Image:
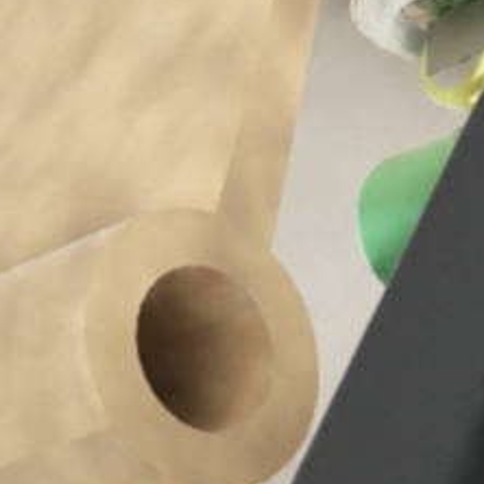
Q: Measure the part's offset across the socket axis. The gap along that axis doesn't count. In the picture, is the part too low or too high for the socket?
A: It's too high in the picture.
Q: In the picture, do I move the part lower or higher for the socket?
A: Move it lower in the picture.
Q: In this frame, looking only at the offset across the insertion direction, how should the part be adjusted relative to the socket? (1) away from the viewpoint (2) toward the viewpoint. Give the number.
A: 1
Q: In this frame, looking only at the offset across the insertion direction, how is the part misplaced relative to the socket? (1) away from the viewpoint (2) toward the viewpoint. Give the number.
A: 2
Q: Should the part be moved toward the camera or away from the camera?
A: away from the camera
